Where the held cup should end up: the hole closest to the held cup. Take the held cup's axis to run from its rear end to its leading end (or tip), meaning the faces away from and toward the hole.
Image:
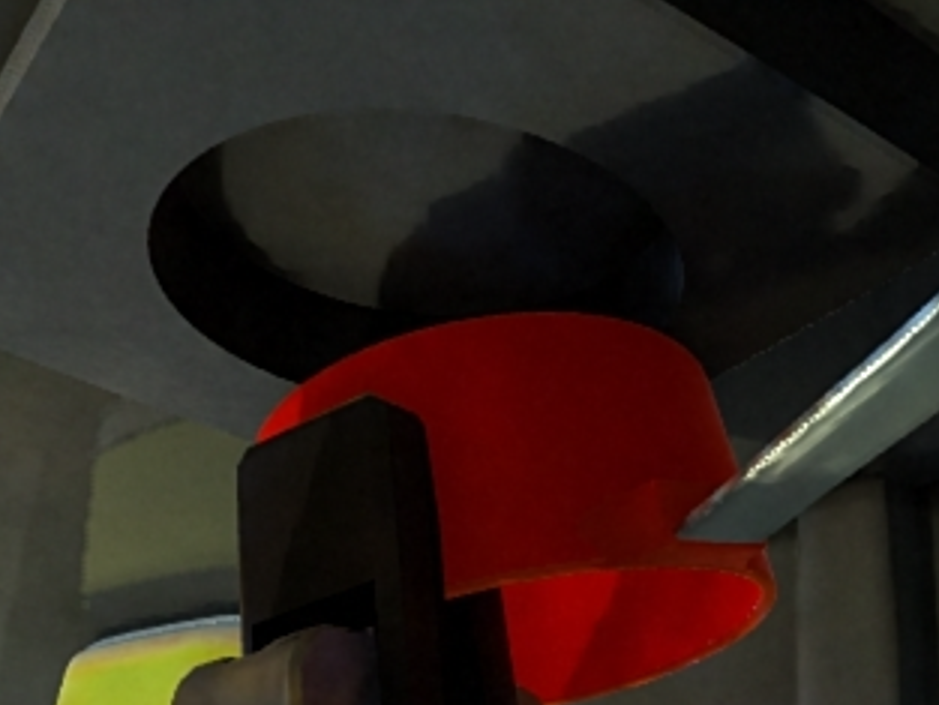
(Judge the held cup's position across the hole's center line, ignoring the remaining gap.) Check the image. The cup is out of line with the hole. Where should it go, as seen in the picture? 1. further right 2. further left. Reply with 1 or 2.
2

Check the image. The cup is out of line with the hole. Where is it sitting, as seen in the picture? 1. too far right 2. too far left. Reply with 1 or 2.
1

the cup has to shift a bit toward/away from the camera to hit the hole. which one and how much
toward, 21 mm

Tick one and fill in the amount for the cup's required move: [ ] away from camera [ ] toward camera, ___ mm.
Toward camera, 21 mm

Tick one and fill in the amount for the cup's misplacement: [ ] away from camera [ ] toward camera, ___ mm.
Away from camera, 21 mm

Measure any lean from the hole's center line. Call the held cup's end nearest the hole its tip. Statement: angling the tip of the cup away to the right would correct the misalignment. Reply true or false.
true

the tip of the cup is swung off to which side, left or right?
left

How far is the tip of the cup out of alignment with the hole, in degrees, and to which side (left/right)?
13 degrees, left
